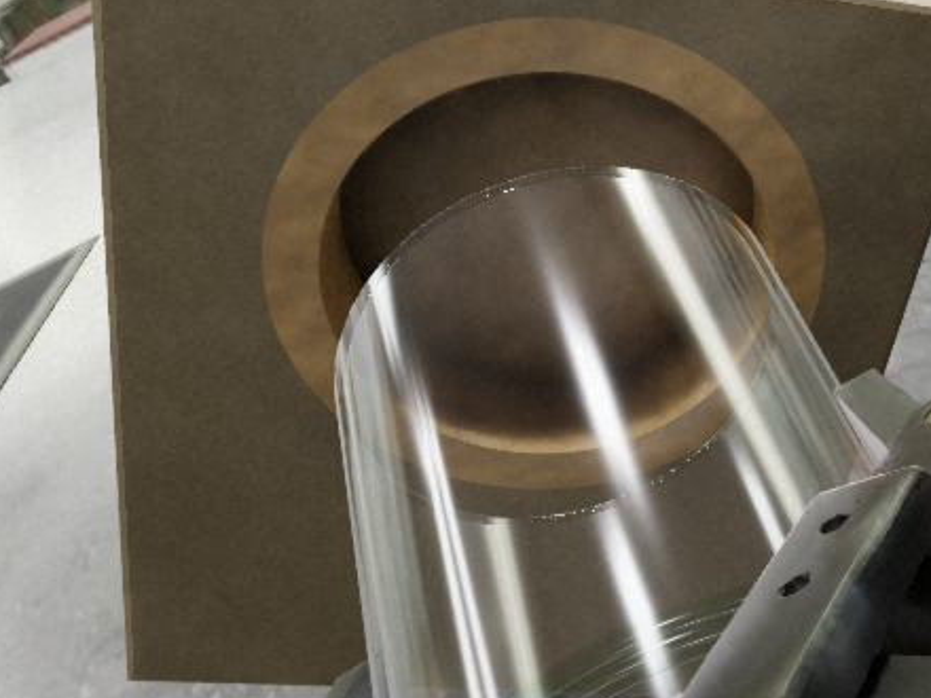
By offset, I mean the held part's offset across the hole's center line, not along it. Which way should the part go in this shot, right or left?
It should go left.
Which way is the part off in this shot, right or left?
It's off to the right.
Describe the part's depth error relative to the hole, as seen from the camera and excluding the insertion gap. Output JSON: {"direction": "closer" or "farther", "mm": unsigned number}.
{"direction": "farther", "mm": 10.8}
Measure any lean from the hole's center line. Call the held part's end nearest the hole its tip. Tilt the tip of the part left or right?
Right
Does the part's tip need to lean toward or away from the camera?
It needs to lean away from the camera.
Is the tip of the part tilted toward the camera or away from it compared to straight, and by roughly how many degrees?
Toward the camera, 3°
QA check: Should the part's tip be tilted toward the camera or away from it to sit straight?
The tip should be tilted 3° away from the camera.
